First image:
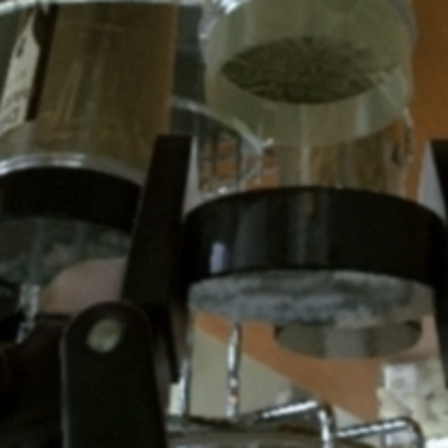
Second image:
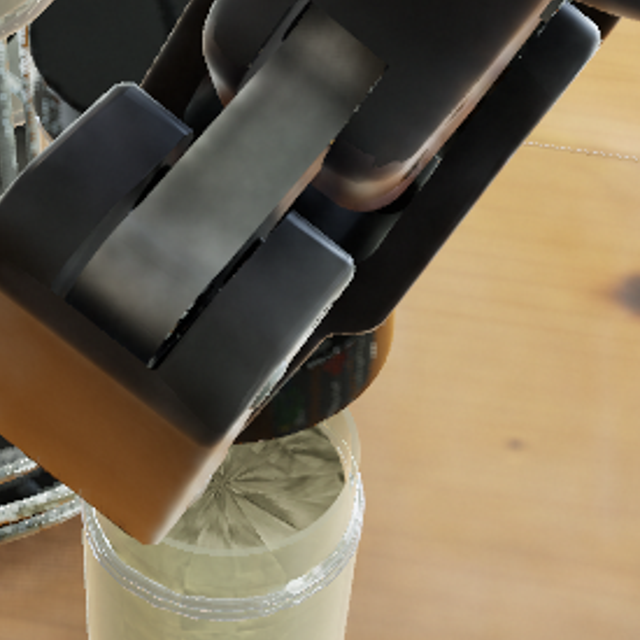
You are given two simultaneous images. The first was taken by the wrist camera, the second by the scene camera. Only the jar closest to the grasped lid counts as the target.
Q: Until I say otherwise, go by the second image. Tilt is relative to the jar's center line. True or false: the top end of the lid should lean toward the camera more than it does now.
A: True
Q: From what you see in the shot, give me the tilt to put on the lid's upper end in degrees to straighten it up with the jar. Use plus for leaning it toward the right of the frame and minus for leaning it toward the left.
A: 5°
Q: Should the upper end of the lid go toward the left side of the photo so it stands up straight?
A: No
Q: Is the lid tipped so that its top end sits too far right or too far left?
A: left
